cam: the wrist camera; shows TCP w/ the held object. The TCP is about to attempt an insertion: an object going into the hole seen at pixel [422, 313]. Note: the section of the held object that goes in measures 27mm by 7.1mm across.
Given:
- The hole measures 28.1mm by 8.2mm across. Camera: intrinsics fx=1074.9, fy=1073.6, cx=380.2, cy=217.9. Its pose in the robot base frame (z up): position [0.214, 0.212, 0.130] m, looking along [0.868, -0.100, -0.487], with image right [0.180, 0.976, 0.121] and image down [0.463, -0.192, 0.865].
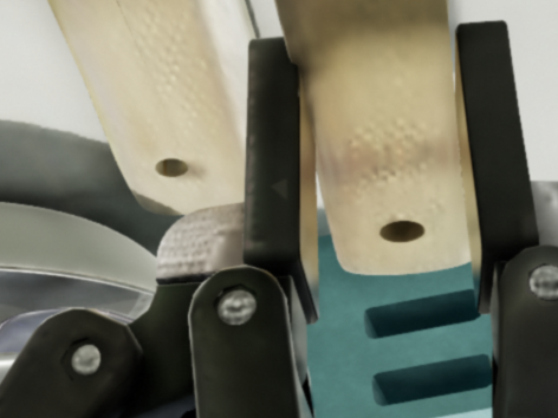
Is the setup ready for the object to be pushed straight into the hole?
Not yet. Swing the object's rear end 5 deg left, pivoting on its leading end. Twist it 4 deg counterclockwise, as seen from its rear end. Shift the object 1.6 mm left and 8.5 mm away from the camera. Then guide it straight in.
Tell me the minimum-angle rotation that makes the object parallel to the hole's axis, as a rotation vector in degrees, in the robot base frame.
[0, 0, 5]
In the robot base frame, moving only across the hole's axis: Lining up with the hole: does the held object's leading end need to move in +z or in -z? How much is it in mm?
-z, 8.1 mm
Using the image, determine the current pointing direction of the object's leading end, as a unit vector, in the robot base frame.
[1.00, -0.09, 0.01]
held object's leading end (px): [410, 261]
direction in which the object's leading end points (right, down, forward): [0.09, 0.48, 0.87]
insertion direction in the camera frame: [0.18, 0.46, 0.87]
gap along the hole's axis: 44.4 mm
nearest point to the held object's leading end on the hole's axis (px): [390, 229]
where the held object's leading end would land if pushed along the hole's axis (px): [440, 342]
